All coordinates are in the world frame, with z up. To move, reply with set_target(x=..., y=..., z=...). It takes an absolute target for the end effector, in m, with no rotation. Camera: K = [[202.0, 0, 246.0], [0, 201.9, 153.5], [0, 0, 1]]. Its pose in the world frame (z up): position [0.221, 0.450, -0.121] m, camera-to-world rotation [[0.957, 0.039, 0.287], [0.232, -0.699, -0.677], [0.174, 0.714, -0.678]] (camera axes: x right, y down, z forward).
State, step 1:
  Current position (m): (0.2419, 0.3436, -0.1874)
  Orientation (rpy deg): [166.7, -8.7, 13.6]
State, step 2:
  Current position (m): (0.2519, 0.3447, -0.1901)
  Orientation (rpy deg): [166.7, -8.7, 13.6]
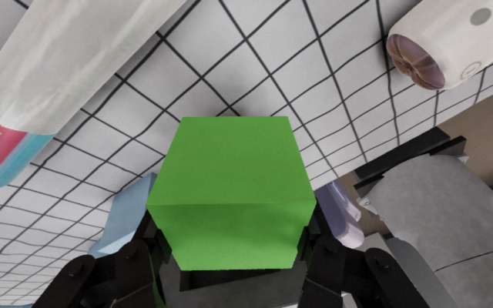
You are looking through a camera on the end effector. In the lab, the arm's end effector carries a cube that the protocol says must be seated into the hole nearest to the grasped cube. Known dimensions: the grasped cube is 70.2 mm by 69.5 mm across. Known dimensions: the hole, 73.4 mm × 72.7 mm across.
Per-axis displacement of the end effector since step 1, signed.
(0.0100, 0.0011, -0.0027)

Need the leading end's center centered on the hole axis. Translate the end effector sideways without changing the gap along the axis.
set_target(x=0.2419, y=0.3422, z=-0.1918)
